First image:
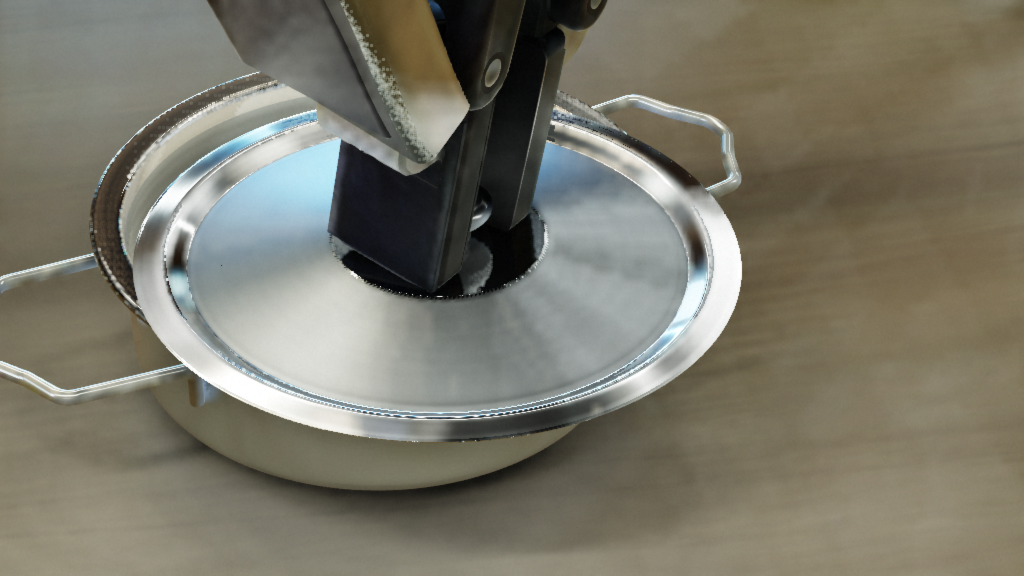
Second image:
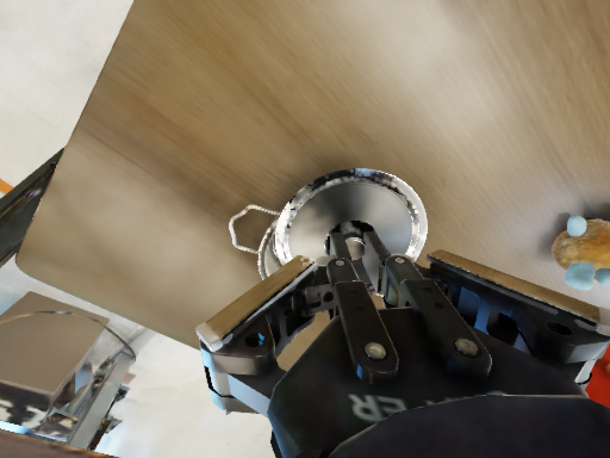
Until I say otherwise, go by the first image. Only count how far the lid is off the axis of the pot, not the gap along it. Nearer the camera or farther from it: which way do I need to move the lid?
Farther from it.

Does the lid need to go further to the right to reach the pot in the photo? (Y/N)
N

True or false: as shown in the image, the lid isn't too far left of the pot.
True
